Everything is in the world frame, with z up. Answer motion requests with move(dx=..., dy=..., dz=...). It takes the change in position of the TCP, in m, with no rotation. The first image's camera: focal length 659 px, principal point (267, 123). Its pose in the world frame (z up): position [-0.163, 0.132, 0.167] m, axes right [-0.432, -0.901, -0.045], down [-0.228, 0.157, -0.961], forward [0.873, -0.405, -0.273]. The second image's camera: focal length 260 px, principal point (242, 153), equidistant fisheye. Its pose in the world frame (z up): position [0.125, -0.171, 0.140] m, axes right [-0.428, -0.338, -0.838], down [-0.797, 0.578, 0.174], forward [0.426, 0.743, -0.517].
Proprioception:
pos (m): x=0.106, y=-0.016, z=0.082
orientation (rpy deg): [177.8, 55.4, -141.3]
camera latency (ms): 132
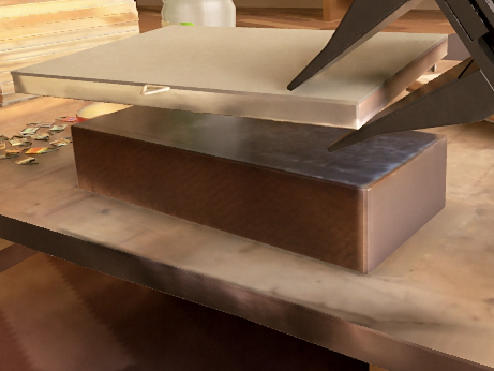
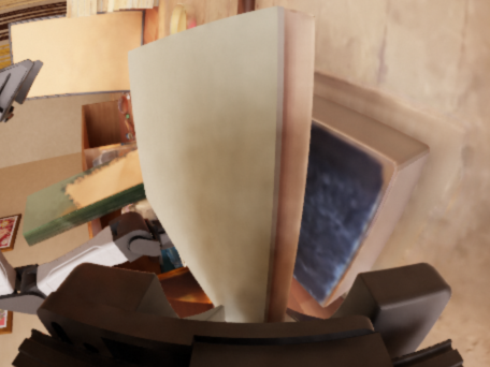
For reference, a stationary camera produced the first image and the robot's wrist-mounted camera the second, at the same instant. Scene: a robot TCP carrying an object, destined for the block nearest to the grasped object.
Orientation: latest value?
[177.8, 55.4, -141.3]
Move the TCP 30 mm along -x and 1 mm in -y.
move(dx=-0.030, dy=-0.001, dz=0.000)
